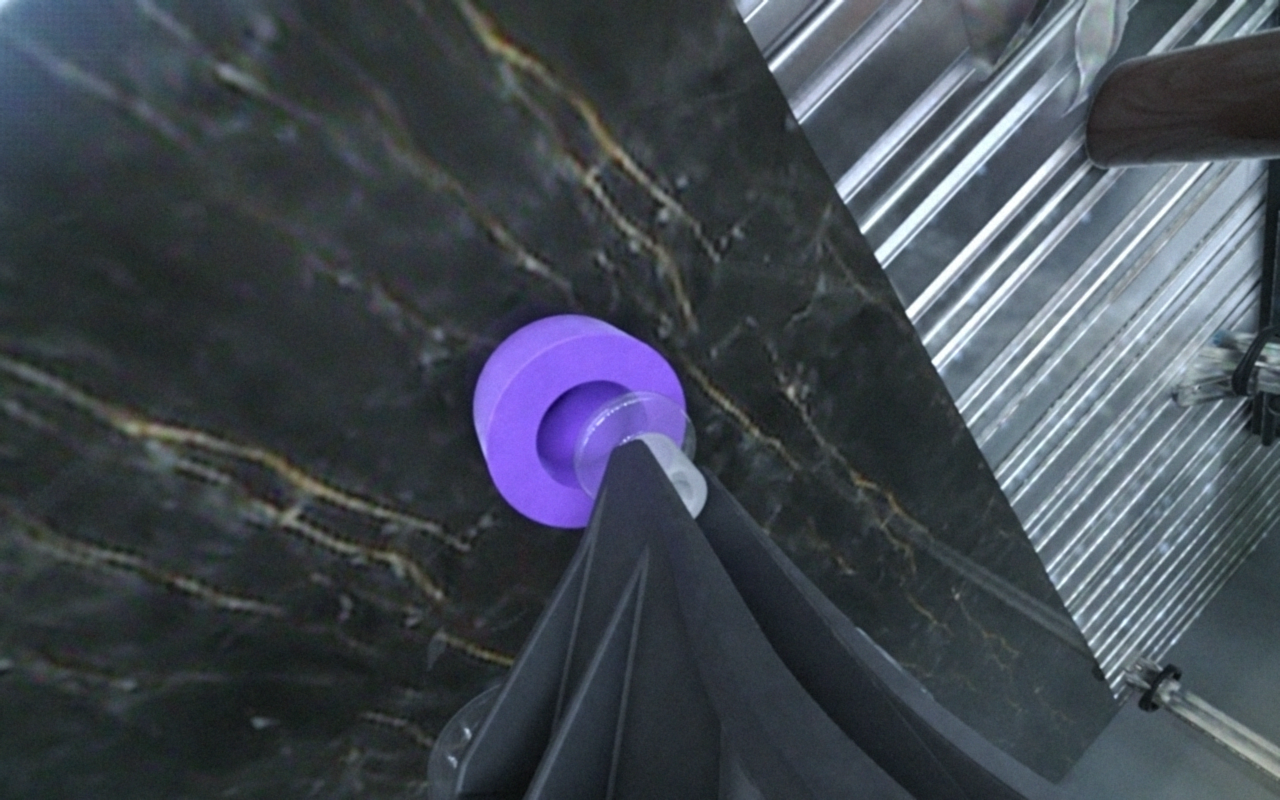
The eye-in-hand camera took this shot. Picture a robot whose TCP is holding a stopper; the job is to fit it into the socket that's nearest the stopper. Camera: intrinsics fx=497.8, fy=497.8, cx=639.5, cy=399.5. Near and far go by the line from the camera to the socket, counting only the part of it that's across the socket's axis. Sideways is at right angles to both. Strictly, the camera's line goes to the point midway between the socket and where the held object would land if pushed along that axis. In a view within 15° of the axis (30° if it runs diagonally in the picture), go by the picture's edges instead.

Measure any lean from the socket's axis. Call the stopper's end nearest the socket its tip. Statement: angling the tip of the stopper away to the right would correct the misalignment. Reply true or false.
false

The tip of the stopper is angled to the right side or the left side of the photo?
It is angled to the right side.
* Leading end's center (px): [632, 448]
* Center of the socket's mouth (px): [594, 436]
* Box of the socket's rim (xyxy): [536, 380, 648, 489]
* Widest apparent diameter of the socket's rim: 119 px
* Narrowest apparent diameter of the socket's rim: 102 px
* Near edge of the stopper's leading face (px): [595, 406]
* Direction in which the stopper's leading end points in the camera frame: [-0.36, -0.35, 0.86]
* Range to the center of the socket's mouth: 16.4 cm
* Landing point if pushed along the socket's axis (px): [612, 427]
